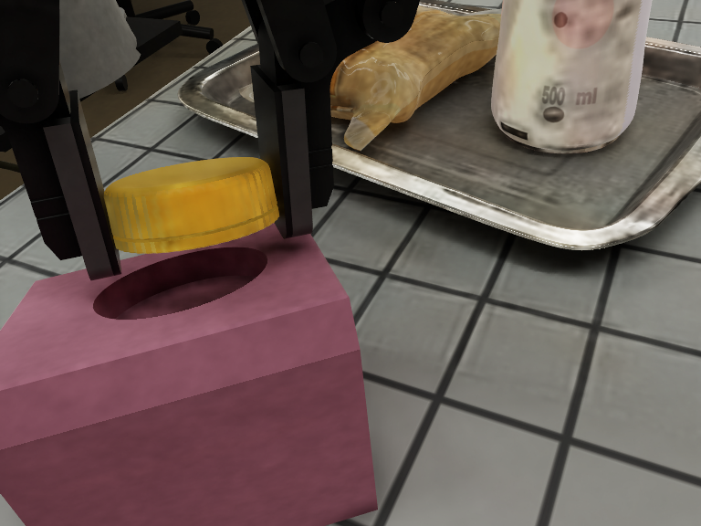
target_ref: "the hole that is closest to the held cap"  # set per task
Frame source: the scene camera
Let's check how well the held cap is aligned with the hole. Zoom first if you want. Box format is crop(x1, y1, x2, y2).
crop(10, 10, 380, 380)
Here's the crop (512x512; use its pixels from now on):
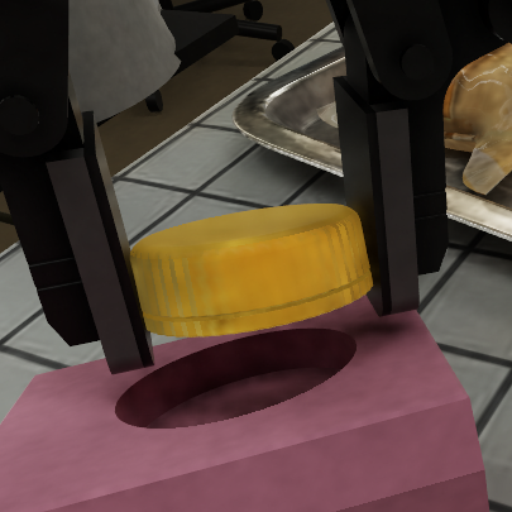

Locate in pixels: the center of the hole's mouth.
x=238, y=372

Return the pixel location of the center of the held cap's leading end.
x=261, y=302

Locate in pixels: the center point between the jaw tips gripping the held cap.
x=258, y=290

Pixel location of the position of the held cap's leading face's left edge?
x=143, y=325

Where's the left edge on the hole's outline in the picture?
x=114, y=407

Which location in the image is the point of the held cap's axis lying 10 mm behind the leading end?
x=249, y=246

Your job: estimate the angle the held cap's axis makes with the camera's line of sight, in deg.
78°

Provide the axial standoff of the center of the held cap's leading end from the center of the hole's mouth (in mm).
11 mm

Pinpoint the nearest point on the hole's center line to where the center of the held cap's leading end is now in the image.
x=220, y=315

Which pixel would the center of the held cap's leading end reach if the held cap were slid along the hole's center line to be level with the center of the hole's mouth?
x=277, y=359

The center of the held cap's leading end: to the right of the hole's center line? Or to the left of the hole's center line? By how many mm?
Right, 7 mm

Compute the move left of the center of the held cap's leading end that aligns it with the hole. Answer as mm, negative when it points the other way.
7

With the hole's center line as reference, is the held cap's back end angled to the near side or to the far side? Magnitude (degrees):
Far side, 1°

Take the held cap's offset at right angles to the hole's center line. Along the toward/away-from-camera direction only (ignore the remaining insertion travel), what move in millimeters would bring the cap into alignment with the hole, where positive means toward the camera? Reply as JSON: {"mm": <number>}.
{"mm": 2}
